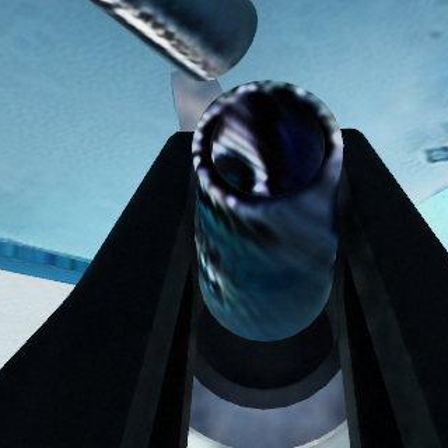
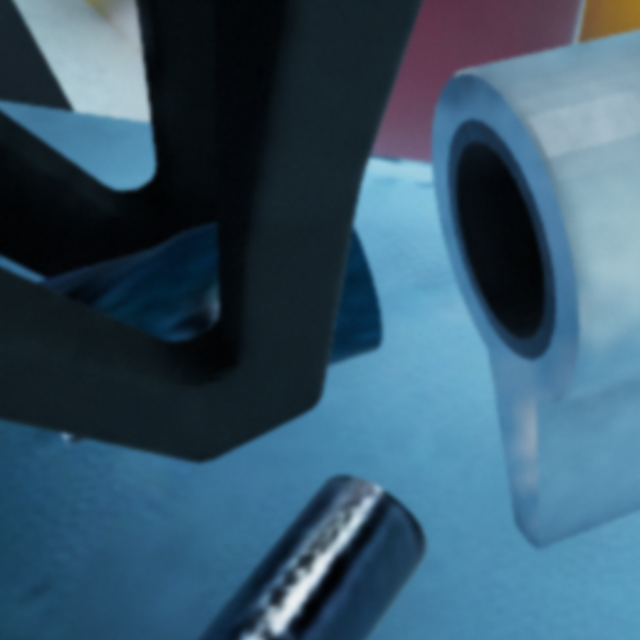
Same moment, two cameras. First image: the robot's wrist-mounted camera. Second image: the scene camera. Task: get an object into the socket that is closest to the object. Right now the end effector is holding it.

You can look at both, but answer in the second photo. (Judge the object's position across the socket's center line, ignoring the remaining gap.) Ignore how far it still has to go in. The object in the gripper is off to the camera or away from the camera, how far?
To the camera, 1.8 mm.
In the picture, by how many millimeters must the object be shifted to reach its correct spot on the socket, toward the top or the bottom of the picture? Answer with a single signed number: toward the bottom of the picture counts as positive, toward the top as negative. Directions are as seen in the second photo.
+1.4 mm
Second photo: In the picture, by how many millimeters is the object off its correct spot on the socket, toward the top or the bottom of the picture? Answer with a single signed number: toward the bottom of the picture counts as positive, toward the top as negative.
-1.4 mm
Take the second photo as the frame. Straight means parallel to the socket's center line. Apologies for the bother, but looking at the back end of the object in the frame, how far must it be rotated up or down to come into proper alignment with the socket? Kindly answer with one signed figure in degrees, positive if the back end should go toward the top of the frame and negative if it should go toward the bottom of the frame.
+2°
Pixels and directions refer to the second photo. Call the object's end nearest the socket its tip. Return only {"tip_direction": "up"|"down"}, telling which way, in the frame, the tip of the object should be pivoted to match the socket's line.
{"tip_direction": "down"}
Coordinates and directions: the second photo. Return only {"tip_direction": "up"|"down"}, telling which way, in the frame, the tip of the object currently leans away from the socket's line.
{"tip_direction": "up"}
